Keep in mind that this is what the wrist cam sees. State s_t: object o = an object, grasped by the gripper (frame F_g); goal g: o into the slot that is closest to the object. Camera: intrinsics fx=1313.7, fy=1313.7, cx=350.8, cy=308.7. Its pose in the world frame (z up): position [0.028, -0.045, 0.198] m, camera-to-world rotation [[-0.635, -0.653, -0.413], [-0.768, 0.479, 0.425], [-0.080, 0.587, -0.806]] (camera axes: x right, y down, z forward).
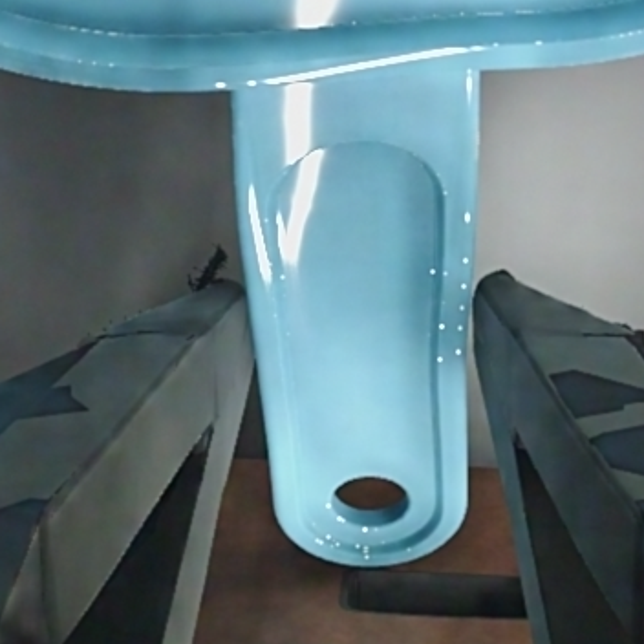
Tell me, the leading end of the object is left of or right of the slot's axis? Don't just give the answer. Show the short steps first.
Leading end at [369, 550], slot at [442, 594]
Gap along the axis ≈ 5.8 mm
Pushed straight in, it lands at [370, 577]
Its miss has a component of 71.5 px left
Scale that way ≈ 6.77 px/mm
Offset = 71.5 / 6.77 = 10.6 mm
Final answer: left
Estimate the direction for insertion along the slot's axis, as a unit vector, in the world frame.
[-0.79, 0.61, 0.00]
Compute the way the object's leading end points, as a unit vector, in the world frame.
[-0.77, 0.63, -0.14]
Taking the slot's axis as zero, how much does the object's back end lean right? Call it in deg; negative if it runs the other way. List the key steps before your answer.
Leading end at [369, 550]
50 mm back along its center line: [366, 305]
If it were straight, that would be at [361, 267]
The difference has a component of 6.1 px right
At about 8.19 px/mm, that's 6.1 / 8.19 = 0.7 mm
Its back end leans asin(0.7 / 50) = 1° that way, so its leading end points left
Final answer: +1
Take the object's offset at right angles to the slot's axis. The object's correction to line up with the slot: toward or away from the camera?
Toward
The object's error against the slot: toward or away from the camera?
Away
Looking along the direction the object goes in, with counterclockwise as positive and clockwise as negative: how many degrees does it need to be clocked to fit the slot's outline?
-4°
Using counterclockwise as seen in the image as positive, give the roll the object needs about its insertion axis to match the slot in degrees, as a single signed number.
-4
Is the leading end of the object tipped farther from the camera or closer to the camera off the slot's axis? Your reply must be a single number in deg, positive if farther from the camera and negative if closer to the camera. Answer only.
+8
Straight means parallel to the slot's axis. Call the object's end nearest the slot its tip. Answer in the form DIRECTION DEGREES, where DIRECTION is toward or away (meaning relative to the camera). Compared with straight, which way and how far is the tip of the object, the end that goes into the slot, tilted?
away 8
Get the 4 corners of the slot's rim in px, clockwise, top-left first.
[350, 570], [537, 577], [538, 620], [345, 611]
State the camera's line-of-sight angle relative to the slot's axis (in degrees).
42°
